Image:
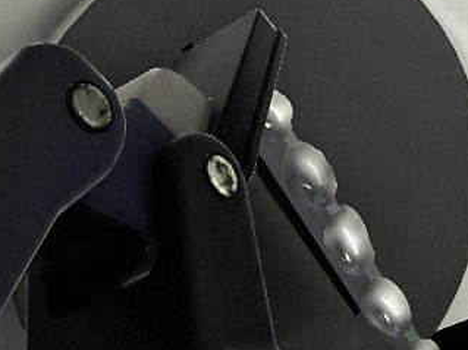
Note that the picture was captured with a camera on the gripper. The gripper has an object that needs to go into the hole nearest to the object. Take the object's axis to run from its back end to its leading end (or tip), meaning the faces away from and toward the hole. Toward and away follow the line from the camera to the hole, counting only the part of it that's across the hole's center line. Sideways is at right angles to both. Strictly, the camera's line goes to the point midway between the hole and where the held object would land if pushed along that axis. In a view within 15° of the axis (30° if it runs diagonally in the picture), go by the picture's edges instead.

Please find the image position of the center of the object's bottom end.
[288, 189]
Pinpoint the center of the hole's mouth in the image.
[275, 184]
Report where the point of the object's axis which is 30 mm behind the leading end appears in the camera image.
[343, 233]
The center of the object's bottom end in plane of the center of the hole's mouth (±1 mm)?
No
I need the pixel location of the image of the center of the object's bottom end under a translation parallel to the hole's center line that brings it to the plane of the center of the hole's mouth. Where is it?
[274, 182]
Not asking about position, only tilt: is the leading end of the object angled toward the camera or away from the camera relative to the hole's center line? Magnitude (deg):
Away, 1.1°
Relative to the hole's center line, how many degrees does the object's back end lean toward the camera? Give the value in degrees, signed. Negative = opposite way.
1.1
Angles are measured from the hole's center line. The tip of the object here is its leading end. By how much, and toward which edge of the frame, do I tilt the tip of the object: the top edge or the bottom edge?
3.9° toward the bottom edge
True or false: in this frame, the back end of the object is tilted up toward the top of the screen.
False
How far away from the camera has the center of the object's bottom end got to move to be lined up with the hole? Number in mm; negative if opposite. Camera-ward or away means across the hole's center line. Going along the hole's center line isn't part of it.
0
